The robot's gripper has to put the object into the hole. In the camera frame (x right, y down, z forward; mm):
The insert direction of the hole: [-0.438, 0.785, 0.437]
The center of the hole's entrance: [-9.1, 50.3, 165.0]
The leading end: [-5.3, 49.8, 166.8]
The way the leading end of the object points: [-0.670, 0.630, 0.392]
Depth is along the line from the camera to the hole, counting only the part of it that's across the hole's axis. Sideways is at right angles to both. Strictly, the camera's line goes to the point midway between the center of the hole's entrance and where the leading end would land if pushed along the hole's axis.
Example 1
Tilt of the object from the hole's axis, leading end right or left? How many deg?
Left, 16°

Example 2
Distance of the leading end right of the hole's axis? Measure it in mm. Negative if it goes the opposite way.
3

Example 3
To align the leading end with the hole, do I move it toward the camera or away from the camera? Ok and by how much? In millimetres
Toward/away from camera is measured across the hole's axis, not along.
Toward, 3 mm
